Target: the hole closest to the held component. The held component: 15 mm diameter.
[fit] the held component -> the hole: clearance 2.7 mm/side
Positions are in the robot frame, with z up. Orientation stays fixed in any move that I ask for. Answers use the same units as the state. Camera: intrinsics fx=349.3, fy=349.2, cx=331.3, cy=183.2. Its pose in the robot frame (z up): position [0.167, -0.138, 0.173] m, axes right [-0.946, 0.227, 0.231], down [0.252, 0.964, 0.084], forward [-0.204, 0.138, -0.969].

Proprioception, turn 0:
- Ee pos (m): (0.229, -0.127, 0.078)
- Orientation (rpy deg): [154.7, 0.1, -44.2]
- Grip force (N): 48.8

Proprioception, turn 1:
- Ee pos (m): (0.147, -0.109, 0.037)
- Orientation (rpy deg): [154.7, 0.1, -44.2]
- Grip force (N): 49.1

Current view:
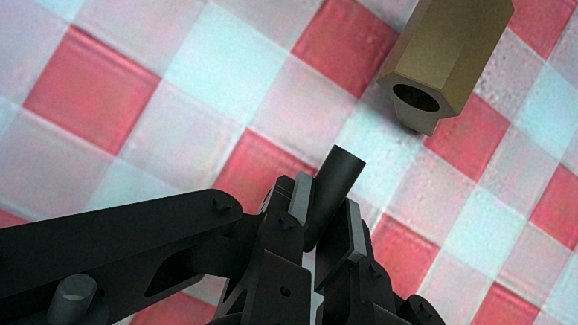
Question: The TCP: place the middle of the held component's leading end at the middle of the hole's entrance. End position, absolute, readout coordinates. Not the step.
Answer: (0.116, -0.124, 0.040)
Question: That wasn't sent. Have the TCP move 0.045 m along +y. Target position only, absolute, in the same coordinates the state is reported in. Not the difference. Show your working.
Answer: Now at (0.147, -0.109, 0.037)
Move by (0.000, 0.045, 0.000)
x: 0.147 + 0.000 = 0.147
y: -0.109 + 0.045 = -0.064
z: 0.037 + 0.000 = 0.037
So: (0.147, -0.064, 0.037)
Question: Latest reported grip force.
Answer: 49.1 N
